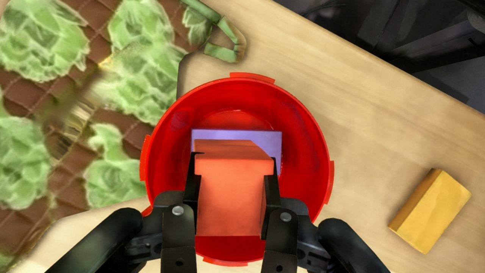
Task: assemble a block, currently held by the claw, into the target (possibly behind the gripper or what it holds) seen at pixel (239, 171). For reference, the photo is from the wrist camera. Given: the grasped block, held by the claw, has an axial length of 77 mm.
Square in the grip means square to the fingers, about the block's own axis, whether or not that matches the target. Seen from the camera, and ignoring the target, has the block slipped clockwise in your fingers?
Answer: No
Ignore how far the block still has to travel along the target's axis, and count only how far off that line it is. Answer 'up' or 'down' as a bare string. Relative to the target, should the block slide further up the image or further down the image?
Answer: down
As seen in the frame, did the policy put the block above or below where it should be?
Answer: Above
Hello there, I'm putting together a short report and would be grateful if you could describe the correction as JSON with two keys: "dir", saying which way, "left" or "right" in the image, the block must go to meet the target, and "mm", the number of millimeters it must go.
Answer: {"dir": "right", "mm": 14.8}
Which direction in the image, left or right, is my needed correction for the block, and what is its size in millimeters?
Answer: Right, 14.8 mm
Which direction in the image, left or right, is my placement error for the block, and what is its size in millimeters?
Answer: Left, 14.8 mm
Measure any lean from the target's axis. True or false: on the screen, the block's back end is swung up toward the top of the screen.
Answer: False
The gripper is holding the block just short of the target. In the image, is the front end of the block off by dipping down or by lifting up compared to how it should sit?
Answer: up
